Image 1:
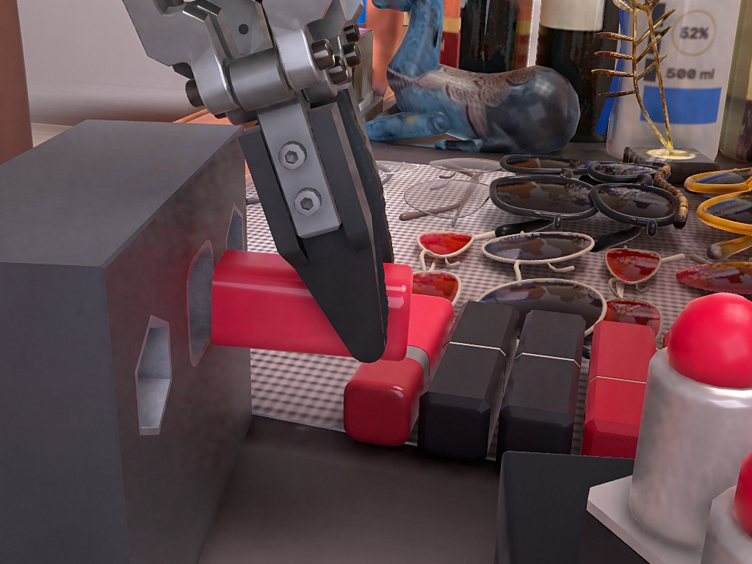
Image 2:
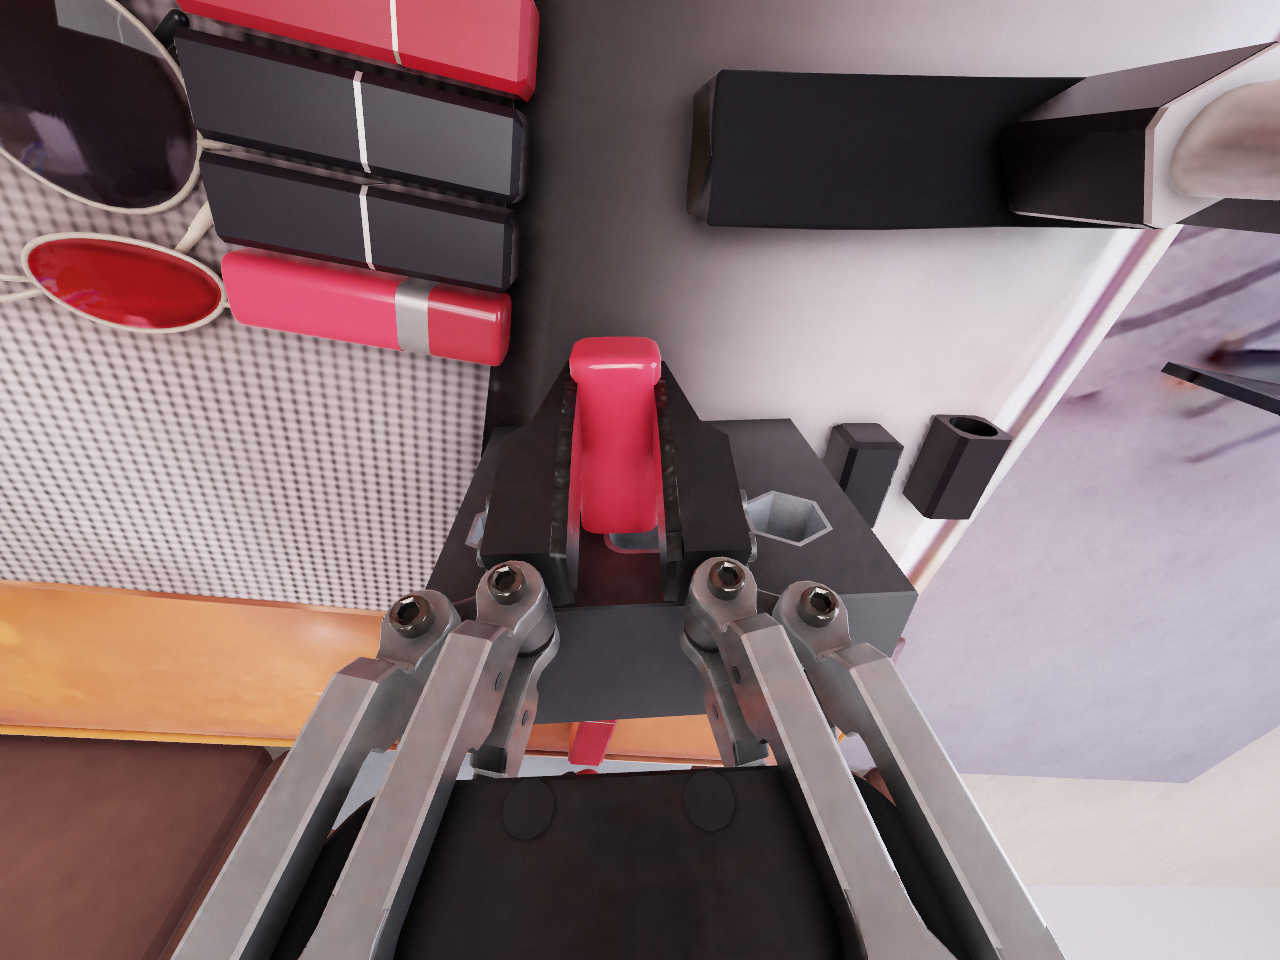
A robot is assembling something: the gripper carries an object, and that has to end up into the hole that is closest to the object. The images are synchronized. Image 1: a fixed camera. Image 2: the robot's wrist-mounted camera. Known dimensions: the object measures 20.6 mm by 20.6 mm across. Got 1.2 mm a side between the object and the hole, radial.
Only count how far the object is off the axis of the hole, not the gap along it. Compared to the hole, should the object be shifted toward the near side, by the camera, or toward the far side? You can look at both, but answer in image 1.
Toward the near side, 8.6 mm.
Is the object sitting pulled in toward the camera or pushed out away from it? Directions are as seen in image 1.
Pushed out away from the camera, 8.6 mm.
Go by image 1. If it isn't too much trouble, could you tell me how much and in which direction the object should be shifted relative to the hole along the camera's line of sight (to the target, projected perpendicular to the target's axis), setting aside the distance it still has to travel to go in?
8.6 mm toward the camera
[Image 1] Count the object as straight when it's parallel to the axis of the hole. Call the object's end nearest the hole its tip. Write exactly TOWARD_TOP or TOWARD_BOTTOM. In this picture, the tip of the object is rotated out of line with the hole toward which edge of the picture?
TOWARD_TOP
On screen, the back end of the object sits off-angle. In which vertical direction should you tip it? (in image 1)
Up
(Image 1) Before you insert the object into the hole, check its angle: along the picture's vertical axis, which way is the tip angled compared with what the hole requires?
Up
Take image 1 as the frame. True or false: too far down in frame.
False
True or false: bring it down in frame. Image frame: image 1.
True
